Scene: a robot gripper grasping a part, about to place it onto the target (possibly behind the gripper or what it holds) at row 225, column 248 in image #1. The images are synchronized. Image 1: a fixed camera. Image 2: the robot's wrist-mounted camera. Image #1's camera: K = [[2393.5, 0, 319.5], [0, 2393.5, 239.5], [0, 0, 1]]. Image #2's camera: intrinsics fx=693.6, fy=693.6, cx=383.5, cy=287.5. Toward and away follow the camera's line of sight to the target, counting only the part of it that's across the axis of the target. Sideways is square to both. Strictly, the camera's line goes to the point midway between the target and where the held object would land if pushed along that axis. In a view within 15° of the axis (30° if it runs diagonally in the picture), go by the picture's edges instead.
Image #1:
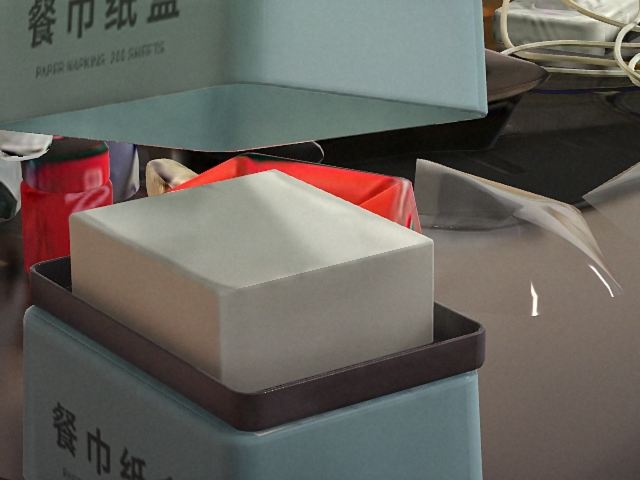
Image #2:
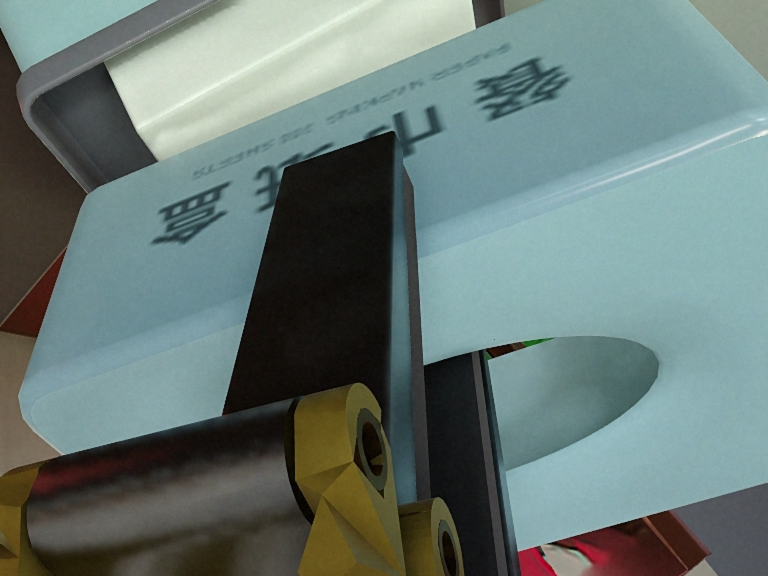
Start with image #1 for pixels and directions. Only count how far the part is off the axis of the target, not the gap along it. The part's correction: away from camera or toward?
Away from the camera.

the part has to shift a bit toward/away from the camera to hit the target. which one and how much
away, 4 mm

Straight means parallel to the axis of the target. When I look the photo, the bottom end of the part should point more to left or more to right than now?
right

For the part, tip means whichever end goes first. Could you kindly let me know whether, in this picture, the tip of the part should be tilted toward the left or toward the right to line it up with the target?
The tip should be tilted toward the right.

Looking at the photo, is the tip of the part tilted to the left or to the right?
To the left.

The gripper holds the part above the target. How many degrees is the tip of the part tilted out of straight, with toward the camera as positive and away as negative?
+24.2°

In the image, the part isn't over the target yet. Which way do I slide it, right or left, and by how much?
Right, 6 mm

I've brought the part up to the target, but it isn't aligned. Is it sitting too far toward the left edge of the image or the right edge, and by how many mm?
The left edge, 6 mm

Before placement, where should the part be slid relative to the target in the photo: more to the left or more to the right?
It should be slid more to the right.
